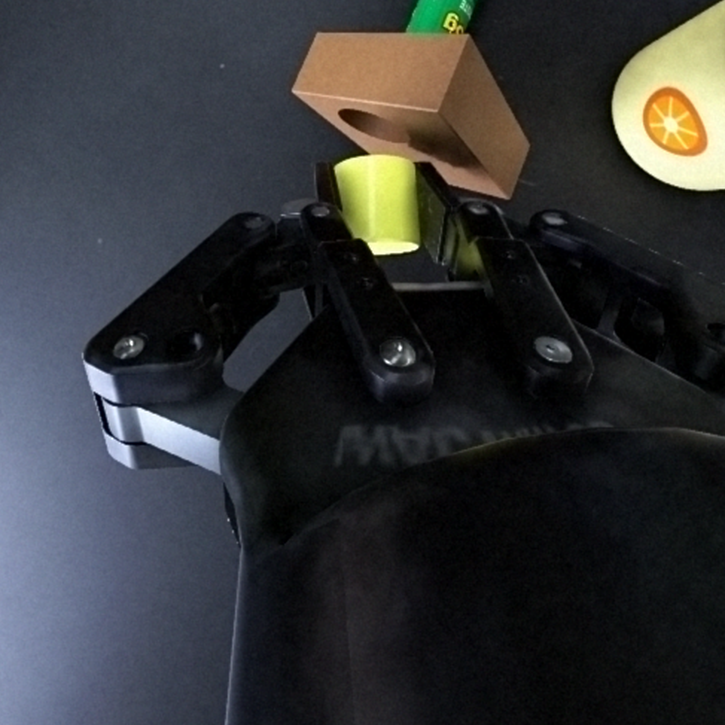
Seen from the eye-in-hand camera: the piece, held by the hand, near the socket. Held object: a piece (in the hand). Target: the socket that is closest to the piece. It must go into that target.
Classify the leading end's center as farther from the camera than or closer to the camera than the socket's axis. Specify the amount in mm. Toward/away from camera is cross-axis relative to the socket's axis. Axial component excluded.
Hard to tell from this view: somewhere between 20 mm closer and 10 mm closer. A closer look or another angle would help.

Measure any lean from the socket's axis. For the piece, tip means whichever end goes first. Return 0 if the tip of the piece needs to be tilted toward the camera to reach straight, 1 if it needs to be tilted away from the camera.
0

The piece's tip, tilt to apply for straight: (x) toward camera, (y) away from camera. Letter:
x

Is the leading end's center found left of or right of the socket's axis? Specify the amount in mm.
right, 6 mm

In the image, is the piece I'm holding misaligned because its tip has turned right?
No
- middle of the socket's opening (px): (373, 126)
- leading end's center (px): (373, 169)
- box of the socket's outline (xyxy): [338, 108, 410, 143]
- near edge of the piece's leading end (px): (377, 155)
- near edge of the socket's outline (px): (377, 115)
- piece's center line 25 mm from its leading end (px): (376, 235)
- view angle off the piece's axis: 71°
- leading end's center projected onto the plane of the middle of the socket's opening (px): (392, 123)
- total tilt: 25°
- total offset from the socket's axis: 15 mm
